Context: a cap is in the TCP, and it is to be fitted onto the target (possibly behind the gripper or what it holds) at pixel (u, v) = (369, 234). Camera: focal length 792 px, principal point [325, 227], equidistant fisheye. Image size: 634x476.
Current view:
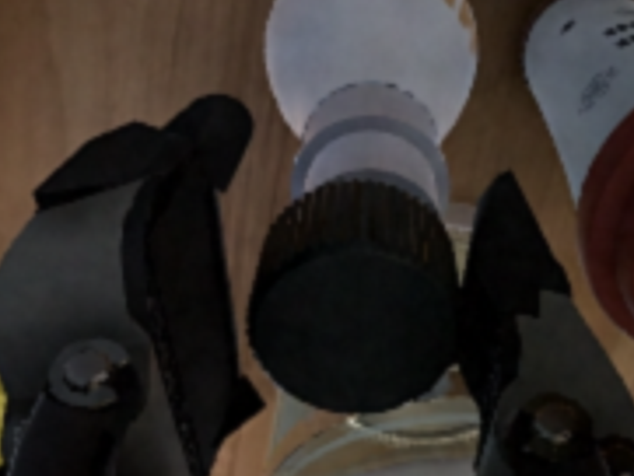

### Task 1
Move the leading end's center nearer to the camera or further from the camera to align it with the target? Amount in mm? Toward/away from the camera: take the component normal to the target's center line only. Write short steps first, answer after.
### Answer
Leading end at [358, 266], target at [369, 234]
Gap along the axis ≈ 15.8 mm
Pushed straight on, it lands at [359, 220]
Its miss has a component of 14.5 px nearer to the camera
Scale that way ≈ 4.89 px/mm
Offset = 14.5 / 4.89 = 3.0 mm
Final answer: 3.0 mm further
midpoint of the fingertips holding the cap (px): [360, 205]
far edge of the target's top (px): [368, 295]
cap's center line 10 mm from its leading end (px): [356, 301]
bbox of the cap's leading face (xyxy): [261, 178, 455, 344]
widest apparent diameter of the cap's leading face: 194 px
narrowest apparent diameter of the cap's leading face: 165 px
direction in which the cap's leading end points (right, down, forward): [0.05, -0.48, 0.87]
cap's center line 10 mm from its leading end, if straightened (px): [356, 302]
